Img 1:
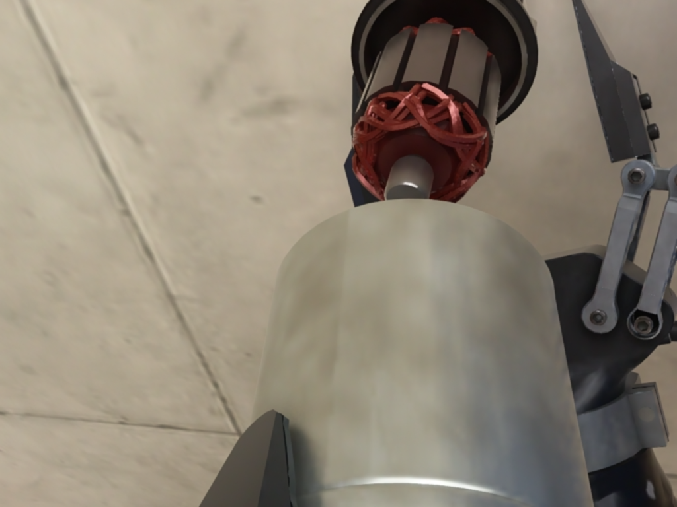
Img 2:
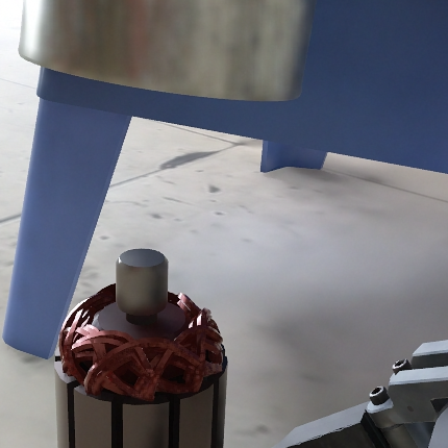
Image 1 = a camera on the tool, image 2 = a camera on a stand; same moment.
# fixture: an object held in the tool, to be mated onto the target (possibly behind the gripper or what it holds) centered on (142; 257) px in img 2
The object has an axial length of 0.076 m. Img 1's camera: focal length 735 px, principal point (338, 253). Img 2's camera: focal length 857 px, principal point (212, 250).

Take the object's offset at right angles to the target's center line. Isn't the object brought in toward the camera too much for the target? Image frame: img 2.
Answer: No
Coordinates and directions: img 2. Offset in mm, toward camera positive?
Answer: -7 mm
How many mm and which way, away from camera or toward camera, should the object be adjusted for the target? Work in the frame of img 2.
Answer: 7 mm toward the camera.
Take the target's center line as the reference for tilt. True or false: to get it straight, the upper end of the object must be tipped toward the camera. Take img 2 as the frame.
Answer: True
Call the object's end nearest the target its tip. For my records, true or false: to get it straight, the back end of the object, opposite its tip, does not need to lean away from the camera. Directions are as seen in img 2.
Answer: True
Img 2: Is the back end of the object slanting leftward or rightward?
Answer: It slants rightward.
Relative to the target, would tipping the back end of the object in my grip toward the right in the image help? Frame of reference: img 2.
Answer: No
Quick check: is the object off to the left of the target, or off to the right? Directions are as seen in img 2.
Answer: It's off to the right.
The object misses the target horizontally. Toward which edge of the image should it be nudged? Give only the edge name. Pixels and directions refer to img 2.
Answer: left
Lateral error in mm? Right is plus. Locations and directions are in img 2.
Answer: 4 mm
